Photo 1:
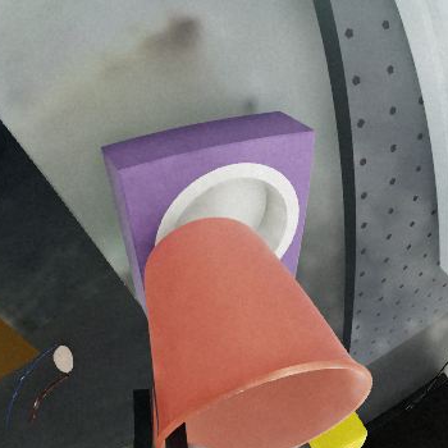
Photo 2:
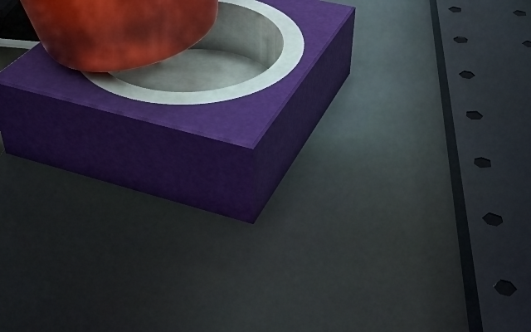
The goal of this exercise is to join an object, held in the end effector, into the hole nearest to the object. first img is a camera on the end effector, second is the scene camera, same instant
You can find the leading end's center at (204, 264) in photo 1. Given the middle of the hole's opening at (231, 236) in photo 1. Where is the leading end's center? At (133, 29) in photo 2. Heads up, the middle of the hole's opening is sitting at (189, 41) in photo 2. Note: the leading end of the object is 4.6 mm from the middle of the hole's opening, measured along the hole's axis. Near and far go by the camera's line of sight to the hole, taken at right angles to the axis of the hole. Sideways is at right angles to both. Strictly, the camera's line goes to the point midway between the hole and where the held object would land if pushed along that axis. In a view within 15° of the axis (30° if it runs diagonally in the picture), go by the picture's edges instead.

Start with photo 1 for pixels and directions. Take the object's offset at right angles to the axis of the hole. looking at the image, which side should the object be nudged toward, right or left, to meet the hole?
right
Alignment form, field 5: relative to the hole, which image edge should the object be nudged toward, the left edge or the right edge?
Right edge
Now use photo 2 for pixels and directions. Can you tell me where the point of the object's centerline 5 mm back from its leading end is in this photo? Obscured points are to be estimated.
(129, 15)
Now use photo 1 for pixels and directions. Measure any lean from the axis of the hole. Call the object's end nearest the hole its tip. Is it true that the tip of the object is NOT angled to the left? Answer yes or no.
yes
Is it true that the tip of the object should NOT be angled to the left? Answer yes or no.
no
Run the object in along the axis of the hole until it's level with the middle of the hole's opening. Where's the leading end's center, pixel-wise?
(200, 258)
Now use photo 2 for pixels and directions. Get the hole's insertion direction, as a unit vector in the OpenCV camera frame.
[-0.01, 0.79, 0.61]
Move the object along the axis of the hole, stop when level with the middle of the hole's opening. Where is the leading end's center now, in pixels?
(134, 41)
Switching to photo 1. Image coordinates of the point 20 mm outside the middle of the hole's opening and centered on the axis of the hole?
(253, 262)
